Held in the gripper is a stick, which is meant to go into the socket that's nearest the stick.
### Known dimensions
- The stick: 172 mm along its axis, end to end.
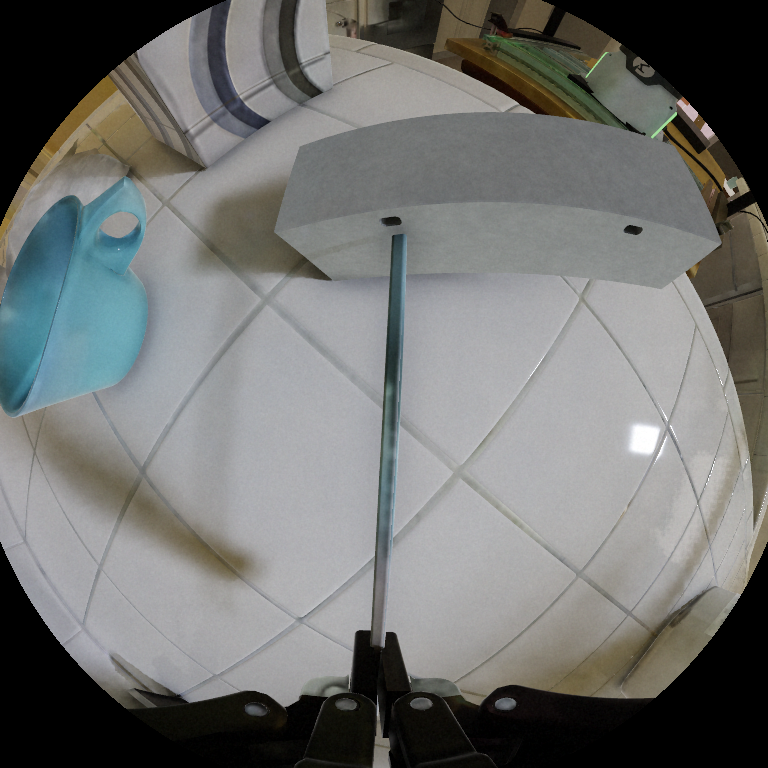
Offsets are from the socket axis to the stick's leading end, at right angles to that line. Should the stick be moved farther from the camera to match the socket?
No
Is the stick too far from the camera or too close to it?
Too far from the camera, by 5 mm.
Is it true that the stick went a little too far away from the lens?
Yes
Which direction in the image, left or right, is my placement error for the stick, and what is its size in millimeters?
Right, 3 mm
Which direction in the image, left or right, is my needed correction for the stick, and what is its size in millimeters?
Left, 3 mm
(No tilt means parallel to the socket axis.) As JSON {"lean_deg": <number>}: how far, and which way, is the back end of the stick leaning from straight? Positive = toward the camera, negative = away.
{"lean_deg": 3.2}
